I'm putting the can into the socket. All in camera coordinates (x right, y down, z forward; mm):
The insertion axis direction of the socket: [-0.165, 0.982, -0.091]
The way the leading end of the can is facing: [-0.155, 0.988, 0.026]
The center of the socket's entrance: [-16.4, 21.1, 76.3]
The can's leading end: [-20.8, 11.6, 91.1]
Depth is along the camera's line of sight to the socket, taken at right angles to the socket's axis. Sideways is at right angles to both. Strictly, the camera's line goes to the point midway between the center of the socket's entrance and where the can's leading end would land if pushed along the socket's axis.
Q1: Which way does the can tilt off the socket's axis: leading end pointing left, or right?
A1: Right
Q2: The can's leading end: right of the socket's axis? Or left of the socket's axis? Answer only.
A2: Left
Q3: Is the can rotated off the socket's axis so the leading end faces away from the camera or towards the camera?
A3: Away
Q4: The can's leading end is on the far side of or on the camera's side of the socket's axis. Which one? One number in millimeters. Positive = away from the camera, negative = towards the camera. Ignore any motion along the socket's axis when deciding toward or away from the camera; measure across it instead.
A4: 14.8
